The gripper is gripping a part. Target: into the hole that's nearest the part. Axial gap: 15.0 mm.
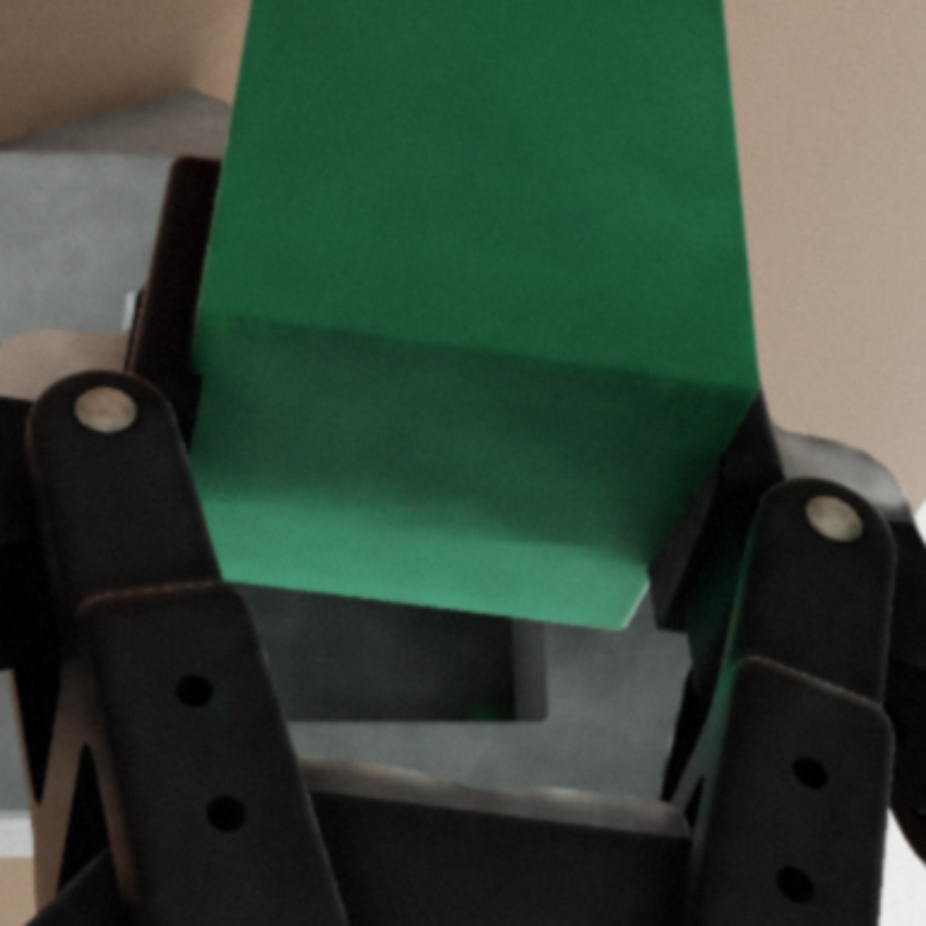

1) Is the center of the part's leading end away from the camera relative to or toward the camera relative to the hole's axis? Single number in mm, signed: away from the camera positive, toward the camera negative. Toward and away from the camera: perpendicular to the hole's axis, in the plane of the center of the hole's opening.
7.5

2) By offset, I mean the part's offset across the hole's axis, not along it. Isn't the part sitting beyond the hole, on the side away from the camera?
Yes

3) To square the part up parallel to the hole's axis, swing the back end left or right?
Left

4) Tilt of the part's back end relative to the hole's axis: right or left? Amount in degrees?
2.7° right

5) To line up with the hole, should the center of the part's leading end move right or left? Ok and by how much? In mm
7.9 mm left

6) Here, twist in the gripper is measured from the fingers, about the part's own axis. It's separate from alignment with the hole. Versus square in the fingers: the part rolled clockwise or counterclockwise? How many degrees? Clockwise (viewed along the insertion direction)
0.5° clockwise

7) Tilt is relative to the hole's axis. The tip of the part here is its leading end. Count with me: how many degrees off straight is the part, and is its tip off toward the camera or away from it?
12.1 degrees, toward the camera.

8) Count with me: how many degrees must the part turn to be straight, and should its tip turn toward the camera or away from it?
12.1 degrees, away from the camera.

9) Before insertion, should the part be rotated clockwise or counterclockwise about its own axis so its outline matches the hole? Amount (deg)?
5.5° counterclockwise

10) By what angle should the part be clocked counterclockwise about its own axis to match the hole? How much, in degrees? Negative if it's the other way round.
5.5

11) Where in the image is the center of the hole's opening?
[325, 494]

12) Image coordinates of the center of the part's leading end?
[410, 402]

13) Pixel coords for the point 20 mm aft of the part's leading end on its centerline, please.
[440, 301]

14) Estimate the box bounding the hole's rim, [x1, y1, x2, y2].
[91, 291, 548, 722]

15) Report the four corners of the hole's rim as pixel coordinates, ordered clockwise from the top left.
[125, 291], [526, 298], [548, 722], [91, 722]

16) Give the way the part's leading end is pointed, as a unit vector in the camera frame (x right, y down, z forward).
[-0.16, 0.69, 0.71]

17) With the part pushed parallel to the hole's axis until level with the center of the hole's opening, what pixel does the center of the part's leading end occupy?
[401, 444]
